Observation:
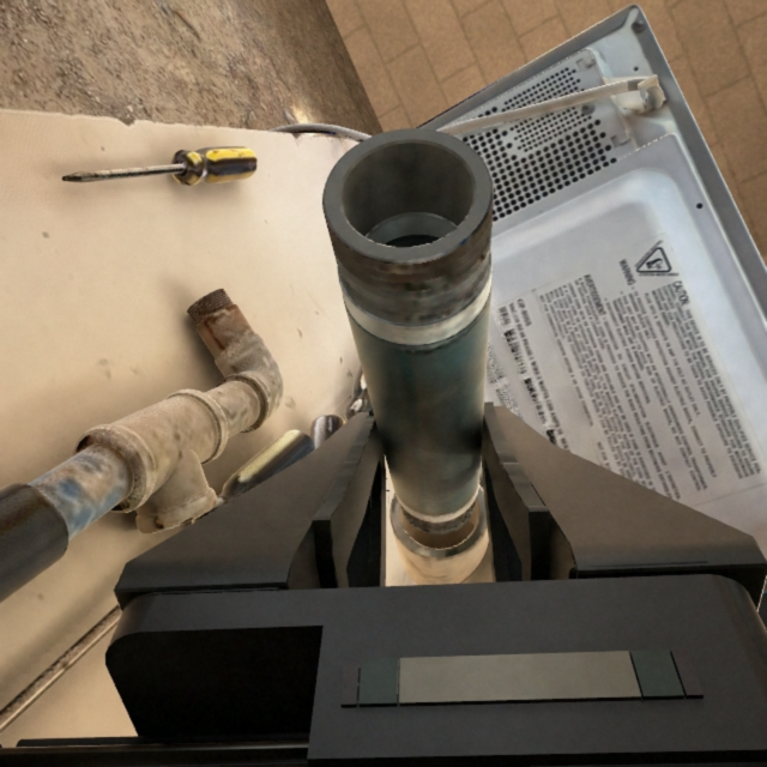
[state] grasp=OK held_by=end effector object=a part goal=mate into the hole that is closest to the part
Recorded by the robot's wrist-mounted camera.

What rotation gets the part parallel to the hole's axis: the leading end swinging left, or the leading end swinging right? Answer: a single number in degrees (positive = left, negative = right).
0

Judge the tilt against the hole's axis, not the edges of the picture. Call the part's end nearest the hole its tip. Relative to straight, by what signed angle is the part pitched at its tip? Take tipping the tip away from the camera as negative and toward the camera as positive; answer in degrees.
-6°

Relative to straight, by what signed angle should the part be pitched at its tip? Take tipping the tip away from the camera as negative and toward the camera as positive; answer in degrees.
+6°

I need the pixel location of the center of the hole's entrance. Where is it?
(439, 510)

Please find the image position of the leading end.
(437, 498)

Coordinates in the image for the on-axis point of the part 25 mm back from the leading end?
(434, 466)

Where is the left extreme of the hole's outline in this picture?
(400, 514)

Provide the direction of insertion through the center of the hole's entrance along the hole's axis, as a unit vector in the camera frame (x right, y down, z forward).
[0.11, 0.52, 0.85]

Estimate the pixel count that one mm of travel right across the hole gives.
3.7

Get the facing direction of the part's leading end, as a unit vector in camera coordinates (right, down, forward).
[0.10, 0.44, 0.89]

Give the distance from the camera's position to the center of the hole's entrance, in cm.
20.7 cm

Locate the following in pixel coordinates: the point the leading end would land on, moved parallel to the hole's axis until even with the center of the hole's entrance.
(439, 510)

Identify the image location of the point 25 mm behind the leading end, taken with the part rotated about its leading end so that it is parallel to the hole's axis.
(433, 456)
